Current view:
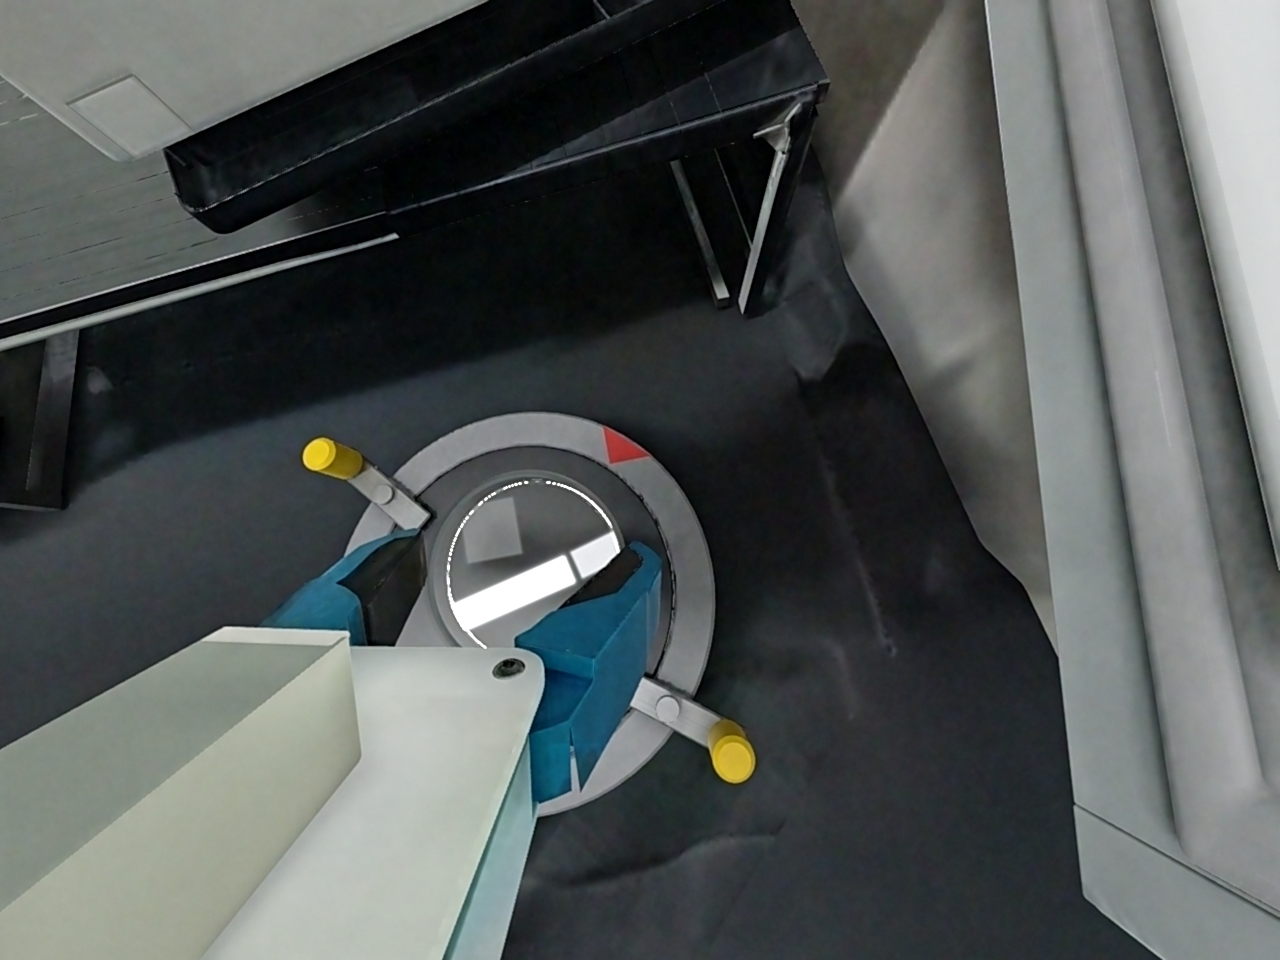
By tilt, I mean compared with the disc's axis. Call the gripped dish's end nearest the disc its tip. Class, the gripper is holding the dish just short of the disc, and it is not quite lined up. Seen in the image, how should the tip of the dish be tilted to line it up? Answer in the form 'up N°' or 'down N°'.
down 5°
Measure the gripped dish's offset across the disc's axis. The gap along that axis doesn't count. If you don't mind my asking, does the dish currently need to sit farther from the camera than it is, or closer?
farther
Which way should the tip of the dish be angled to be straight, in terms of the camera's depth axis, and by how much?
Away from the camera, 2°
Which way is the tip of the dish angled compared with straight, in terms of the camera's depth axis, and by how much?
Toward the camera, 2°
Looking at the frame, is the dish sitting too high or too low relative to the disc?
Too high
